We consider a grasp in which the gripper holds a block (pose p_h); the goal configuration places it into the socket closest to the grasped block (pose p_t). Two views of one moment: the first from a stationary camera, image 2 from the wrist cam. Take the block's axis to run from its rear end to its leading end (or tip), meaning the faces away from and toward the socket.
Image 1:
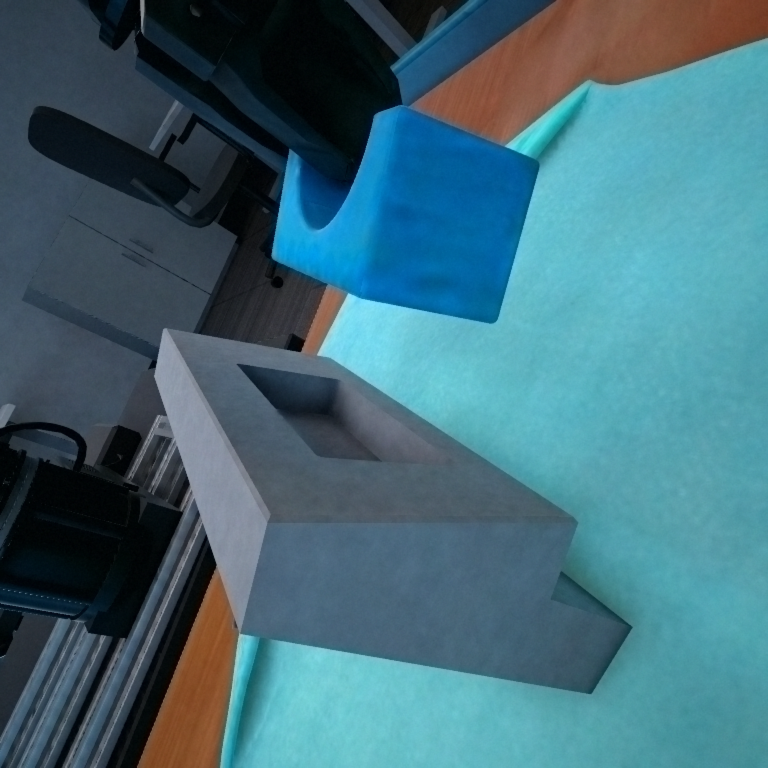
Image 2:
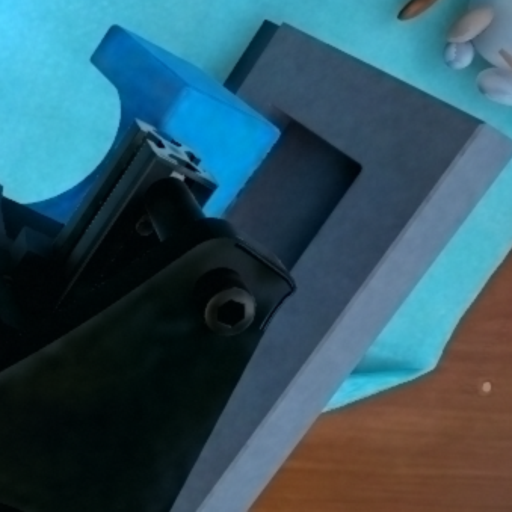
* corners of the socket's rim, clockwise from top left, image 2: (268, 101), (364, 166), (212, 381), (146, 285)
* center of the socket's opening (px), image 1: (332, 407)
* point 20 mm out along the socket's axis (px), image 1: (353, 323)
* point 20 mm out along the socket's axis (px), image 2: (187, 214)
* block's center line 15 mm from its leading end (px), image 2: (116, 185)
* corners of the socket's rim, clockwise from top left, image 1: (235, 363), (340, 379), (461, 467), (317, 457)
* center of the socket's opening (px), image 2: (242, 233)
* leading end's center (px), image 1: (366, 287)
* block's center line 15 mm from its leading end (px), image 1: (381, 218)
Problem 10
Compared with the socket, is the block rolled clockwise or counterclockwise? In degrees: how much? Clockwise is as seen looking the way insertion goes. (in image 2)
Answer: 2 deg clockwise
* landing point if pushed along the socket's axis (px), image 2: (242, 230)
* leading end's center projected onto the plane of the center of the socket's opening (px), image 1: (334, 408)
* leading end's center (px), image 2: (162, 202)
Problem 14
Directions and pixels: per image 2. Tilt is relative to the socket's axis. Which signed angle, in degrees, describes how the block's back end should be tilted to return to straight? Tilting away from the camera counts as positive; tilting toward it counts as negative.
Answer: +3°
